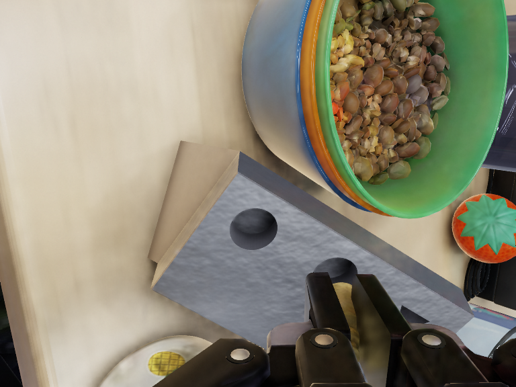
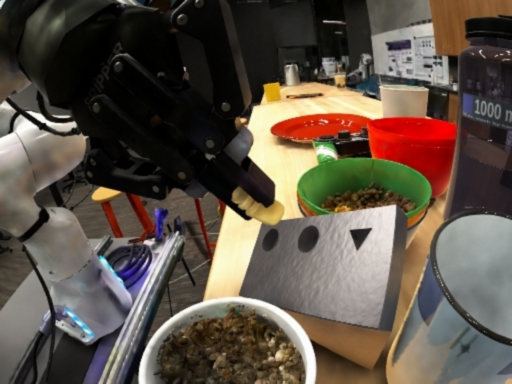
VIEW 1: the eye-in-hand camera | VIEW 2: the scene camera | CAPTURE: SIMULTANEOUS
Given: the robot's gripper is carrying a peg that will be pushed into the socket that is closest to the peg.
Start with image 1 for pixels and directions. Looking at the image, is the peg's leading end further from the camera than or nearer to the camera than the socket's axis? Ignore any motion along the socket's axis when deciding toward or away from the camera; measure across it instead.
nearer
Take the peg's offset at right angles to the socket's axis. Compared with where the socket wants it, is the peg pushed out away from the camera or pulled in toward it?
Pulled in
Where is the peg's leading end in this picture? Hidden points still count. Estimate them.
[338, 297]
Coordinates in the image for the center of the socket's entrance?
[334, 276]
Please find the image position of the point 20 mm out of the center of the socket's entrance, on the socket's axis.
[341, 313]
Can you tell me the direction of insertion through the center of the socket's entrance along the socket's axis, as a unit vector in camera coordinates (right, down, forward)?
[0.01, -0.47, 0.88]
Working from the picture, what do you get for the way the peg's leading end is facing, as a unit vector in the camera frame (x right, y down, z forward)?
[0.07, -0.47, 0.88]
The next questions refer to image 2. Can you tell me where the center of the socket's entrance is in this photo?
[308, 238]
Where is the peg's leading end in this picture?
[277, 215]
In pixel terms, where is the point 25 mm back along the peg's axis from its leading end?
[241, 196]
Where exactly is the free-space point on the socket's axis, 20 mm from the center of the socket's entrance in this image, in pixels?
[284, 225]
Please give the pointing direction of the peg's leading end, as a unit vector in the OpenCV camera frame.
[0.79, 0.44, 0.43]
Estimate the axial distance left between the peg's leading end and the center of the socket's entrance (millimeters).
22.1 mm
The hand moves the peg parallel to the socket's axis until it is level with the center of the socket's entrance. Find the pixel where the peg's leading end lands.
[302, 230]
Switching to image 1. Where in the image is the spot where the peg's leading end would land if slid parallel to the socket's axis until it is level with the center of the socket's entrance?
[331, 257]
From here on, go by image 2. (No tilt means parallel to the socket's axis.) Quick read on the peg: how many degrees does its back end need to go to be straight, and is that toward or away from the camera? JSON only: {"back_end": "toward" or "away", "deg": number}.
{"back_end": "toward", "deg": 2}
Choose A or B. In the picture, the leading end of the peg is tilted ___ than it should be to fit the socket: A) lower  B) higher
B
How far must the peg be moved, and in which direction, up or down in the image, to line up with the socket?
3.0 mm down
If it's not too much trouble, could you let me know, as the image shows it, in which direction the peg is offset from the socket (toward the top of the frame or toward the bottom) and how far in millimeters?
Toward the top of the frame, 3.0 mm
